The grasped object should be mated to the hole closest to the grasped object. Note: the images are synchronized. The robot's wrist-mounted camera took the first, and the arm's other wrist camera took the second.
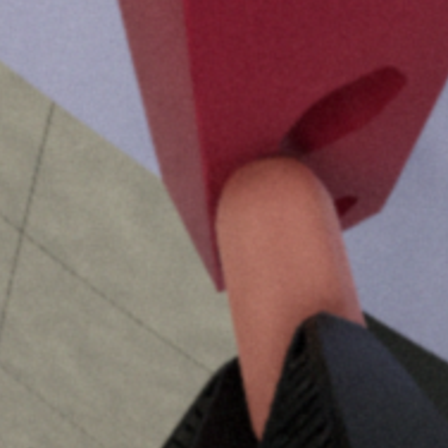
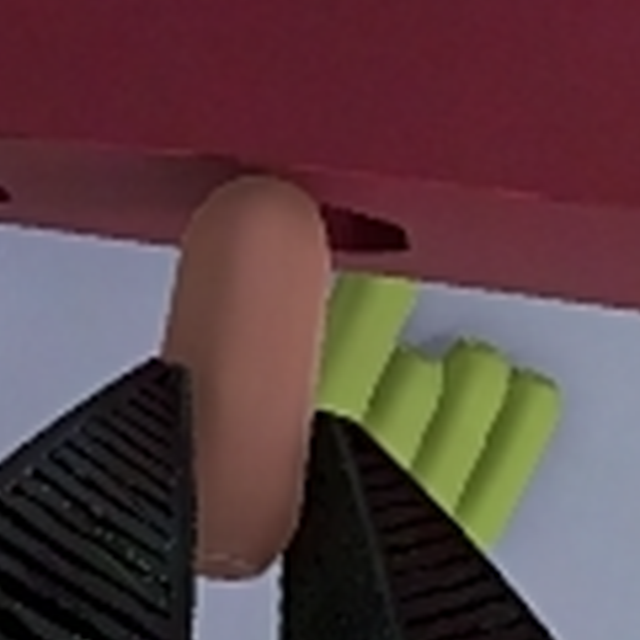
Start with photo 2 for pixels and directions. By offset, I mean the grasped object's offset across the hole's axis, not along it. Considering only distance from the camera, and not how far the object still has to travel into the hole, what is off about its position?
It is too close to the camera

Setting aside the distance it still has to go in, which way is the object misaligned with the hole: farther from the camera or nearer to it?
Nearer

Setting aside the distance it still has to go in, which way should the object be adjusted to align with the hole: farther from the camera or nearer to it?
Farther

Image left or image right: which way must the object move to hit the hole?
Image right

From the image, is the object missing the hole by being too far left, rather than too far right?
Yes

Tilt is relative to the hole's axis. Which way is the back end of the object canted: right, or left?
It's canted right.

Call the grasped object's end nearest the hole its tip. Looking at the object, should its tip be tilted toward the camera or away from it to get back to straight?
toward

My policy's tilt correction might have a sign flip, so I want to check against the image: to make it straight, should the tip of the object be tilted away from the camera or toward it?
The tip should be tilted toward the camera.

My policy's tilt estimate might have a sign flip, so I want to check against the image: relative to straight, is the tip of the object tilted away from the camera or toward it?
The tip is tilted away from the camera.
